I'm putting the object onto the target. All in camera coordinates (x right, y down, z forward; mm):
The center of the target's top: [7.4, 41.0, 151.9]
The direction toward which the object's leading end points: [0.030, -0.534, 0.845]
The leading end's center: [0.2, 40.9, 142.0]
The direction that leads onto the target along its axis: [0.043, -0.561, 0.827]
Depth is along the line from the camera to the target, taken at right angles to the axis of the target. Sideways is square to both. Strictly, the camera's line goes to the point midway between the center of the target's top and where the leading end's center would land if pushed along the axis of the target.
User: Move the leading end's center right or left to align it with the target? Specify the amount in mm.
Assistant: 6.9 mm right
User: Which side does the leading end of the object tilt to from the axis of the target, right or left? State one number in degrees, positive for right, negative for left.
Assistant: -1
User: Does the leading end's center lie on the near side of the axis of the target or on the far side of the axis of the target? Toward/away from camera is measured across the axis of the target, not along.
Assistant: near side
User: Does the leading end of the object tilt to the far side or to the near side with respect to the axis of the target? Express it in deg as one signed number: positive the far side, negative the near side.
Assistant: 2
